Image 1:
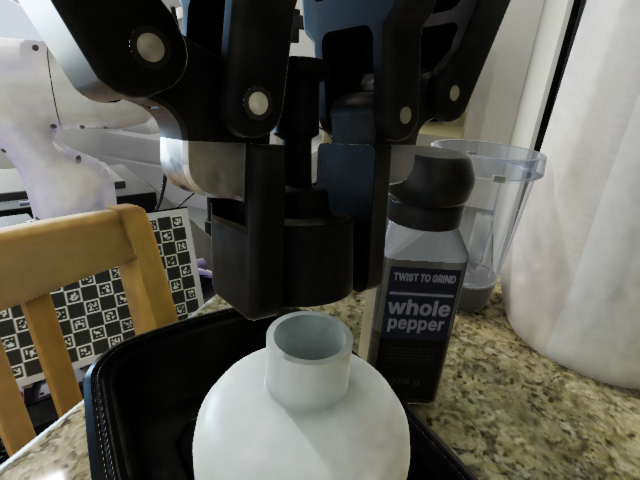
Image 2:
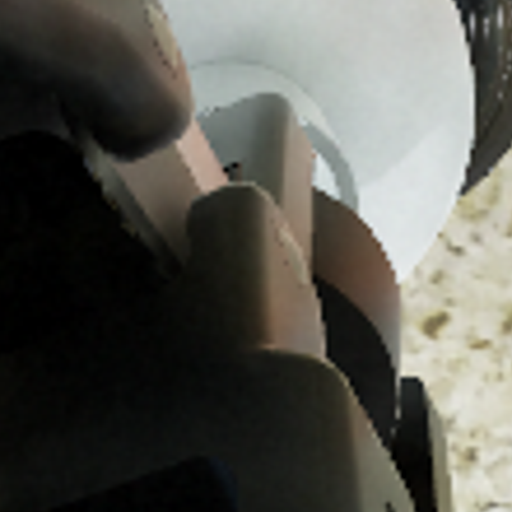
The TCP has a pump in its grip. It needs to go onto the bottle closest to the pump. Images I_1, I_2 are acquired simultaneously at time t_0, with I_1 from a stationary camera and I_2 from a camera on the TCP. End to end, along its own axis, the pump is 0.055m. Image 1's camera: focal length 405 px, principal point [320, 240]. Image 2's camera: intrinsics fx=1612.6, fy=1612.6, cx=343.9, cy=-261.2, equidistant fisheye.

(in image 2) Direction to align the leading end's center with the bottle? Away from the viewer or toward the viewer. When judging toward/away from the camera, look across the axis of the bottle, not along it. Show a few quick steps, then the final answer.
Image 2: leading end at [255, 305], bottle at [243, 215]
Image 1: leading end at [299, 288], bottle at [309, 335]
Let g be the gap along the axis, d the offset away from image 2's camera, and s the offset to the right in image 2
s ≈ -1.2 mm
In image 2 it looks 8.7 mm out along the axis: 0.38 g + 0.93 d + 0.01 s = 8.7
In image 1 it looks 11.6 mm out along the axis: 0.8 g - 0.27 d - 0.53 s = 11.6
Solving: g = 14.8 mm, d = 3.3 mm
Answer: toward
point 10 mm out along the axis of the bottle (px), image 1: [312, 304]
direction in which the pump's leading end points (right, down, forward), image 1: [0.00, 0.98, 0.21]
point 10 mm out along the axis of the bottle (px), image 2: [253, 252]
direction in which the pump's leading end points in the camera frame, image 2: [0.04, -0.10, 0.99]
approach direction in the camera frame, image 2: [-0.16, -0.08, 0.98]
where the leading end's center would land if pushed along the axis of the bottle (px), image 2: [239, 246]
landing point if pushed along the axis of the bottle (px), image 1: [297, 335]
